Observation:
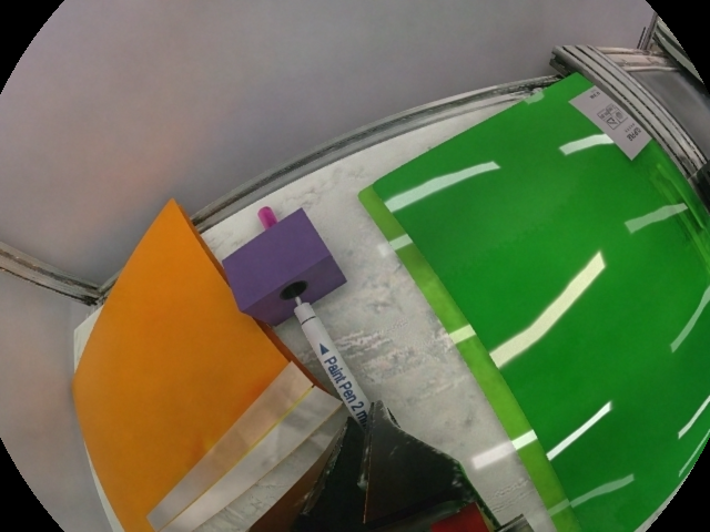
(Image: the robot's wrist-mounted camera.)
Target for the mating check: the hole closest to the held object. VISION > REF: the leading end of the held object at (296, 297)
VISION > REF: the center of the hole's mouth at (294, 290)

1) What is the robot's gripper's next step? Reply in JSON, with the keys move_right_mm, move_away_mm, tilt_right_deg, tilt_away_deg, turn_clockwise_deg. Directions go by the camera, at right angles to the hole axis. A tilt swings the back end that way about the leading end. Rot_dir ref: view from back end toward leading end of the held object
{"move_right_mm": 0.5, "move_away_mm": 0.1, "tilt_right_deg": 0, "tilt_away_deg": -5, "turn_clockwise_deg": 0}
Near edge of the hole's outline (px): (291, 284)
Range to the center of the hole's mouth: 13.3 cm
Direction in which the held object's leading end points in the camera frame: [-0.51, -0.79, 0.34]
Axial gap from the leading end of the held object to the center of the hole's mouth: 4 mm
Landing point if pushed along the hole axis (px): (293, 291)
